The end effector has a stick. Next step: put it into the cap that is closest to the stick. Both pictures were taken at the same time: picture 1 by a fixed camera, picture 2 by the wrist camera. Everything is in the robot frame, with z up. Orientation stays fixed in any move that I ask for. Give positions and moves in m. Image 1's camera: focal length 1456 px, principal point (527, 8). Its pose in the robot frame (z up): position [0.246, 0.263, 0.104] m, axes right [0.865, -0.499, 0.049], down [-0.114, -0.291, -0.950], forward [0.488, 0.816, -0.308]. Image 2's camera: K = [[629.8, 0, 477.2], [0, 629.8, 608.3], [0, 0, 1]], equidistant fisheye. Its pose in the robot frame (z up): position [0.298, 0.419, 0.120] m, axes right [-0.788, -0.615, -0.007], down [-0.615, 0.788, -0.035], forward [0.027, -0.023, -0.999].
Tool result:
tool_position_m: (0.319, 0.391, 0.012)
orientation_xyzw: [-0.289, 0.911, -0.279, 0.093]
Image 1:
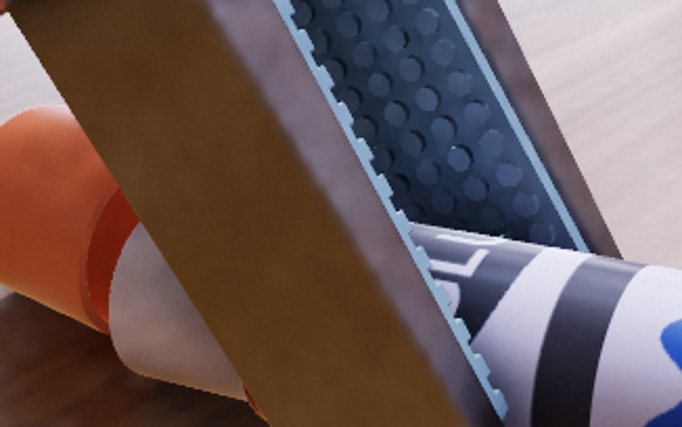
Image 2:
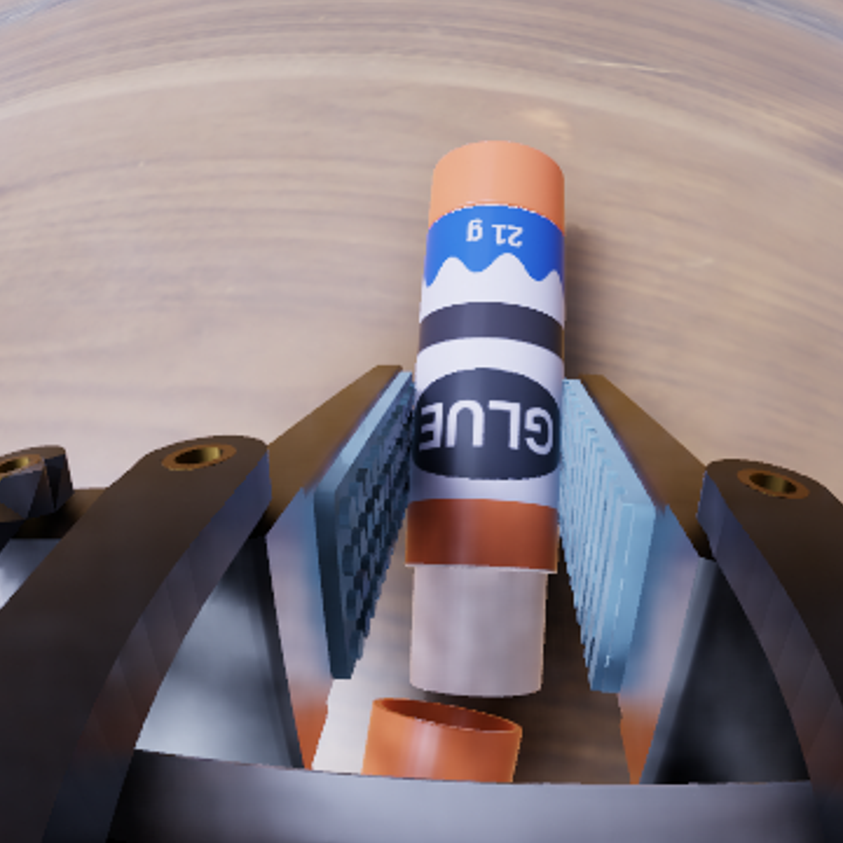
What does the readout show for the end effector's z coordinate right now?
0.012
